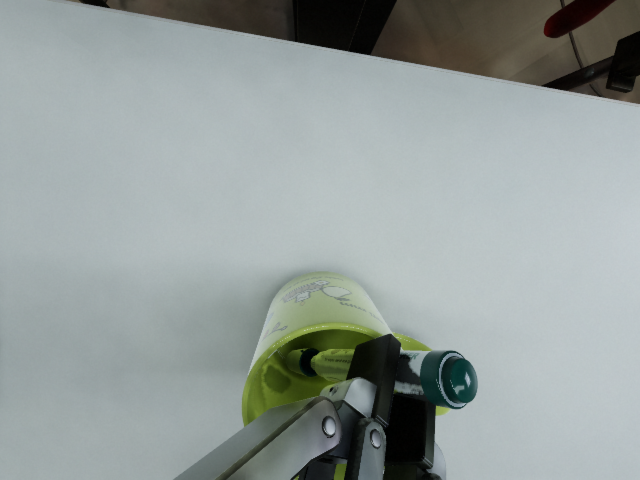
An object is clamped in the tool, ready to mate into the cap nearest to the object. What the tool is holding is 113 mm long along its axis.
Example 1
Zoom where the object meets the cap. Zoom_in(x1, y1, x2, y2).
zoom_in(250, 330, 350, 430)
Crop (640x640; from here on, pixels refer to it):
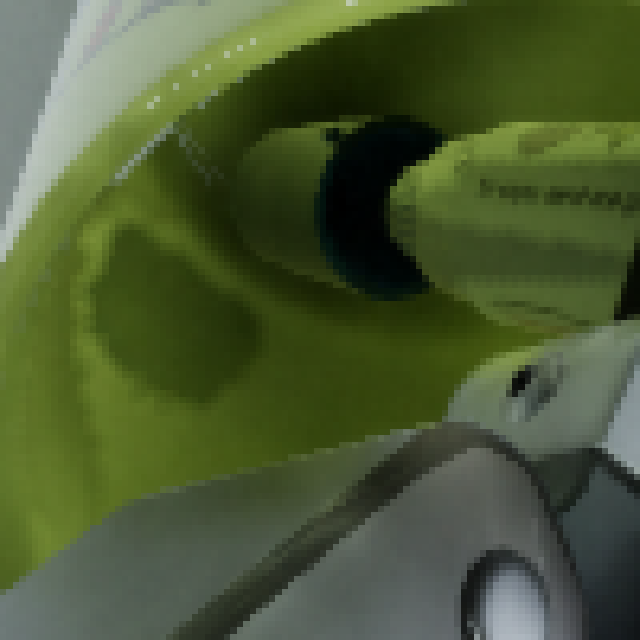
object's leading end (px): (391, 207)
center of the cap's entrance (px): (395, 207)
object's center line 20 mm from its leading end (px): (495, 219)
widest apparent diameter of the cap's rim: 159 px
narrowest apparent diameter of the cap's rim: 134 px
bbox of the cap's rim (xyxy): [327, 129, 461, 286]
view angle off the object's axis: 29°
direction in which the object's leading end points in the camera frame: [-0.50, 0.26, 0.82]
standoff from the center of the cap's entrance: 0.56 cm
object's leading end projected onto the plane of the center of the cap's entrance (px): (369, 204)

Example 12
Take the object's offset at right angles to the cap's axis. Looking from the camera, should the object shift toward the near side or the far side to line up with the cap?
Far side

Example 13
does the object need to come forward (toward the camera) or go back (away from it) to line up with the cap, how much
back, 2.8 mm

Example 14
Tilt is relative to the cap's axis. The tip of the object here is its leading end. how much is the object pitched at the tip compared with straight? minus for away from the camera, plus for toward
+5°

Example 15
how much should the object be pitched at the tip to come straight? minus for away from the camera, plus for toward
-5°
